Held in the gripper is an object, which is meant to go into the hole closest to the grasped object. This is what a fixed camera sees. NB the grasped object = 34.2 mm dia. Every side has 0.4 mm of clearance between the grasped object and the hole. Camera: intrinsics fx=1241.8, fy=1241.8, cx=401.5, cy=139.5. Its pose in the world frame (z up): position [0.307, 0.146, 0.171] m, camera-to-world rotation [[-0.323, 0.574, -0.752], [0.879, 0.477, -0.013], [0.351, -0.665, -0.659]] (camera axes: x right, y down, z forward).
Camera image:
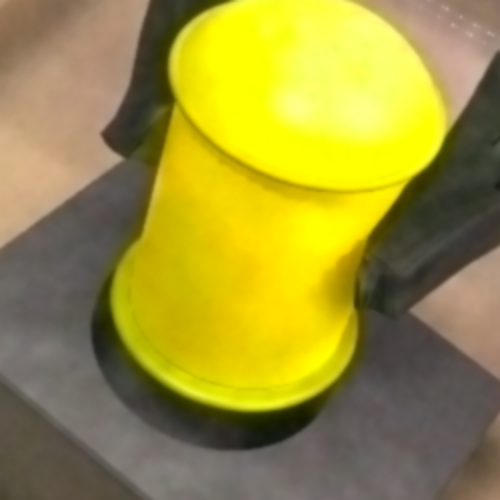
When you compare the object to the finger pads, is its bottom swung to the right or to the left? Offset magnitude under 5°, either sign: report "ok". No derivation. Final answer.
ok

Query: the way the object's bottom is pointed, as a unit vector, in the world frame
[0.04, 0.07, -1.00]

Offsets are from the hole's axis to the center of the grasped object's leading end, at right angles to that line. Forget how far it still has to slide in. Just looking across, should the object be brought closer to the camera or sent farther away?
closer

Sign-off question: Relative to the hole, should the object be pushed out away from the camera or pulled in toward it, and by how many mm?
In toward the camera, 1.9 mm

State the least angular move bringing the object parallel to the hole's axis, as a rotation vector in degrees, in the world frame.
[-4, 2, 0]

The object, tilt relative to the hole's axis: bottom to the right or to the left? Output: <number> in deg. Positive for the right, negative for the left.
4

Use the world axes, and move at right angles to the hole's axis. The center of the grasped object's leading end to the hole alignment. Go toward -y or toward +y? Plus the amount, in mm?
0.3 mm -y

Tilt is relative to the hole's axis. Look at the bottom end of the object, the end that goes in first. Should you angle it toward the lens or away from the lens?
away

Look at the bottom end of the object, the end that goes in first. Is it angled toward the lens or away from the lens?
toward
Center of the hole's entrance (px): (219, 336)
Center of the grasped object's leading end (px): (236, 309)
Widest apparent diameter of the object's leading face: 250 px
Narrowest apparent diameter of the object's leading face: 190 px
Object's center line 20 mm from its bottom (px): (269, 209)
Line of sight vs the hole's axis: 37°
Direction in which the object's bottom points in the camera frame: [-0.30, 0.72, 0.63]
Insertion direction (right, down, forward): [-0.35, 0.67, 0.66]
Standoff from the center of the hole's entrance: 4.5 mm
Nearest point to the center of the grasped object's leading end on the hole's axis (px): (227, 318)
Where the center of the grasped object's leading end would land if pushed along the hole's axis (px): (227, 328)
